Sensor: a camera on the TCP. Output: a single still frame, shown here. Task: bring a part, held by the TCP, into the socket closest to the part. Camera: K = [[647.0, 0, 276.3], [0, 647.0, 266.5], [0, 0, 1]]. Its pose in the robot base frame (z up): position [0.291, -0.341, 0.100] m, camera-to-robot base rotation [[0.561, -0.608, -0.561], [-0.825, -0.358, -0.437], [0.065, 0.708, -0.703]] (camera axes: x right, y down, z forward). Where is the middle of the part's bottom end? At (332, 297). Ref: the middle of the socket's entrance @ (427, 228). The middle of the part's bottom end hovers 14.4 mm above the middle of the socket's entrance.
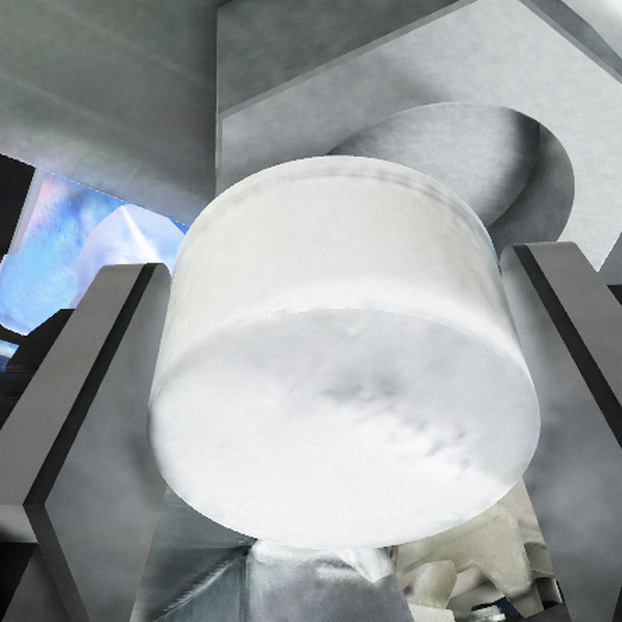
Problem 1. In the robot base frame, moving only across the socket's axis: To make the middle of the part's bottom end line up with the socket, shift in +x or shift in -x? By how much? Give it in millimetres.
7 mm +x
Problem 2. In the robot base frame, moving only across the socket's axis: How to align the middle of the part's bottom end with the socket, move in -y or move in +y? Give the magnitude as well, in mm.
14 mm -y
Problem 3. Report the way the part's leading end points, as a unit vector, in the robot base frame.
[-0.04, -0.15, -0.99]
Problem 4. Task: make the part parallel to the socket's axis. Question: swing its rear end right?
yes
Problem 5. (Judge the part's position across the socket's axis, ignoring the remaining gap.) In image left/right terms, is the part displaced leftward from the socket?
Yes
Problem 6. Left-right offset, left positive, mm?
15 mm
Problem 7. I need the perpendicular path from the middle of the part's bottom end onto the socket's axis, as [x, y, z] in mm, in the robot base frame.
[7.2, -14.3, 0.0]
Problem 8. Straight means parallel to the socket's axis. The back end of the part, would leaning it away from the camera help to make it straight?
Yes
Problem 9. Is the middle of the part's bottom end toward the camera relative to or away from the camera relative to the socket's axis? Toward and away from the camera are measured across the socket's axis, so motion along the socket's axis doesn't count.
toward
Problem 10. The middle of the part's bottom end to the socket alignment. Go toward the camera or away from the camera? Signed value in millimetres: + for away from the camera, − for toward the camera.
7
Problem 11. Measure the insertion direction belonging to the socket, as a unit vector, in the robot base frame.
[0.00, 0.00, -1.00]
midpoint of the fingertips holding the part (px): (334, 345)
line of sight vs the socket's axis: 45°
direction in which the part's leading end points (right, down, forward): [0.04, -0.62, 0.78]
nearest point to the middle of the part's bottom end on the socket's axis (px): (452, 302)
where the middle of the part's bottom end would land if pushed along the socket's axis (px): (320, 222)
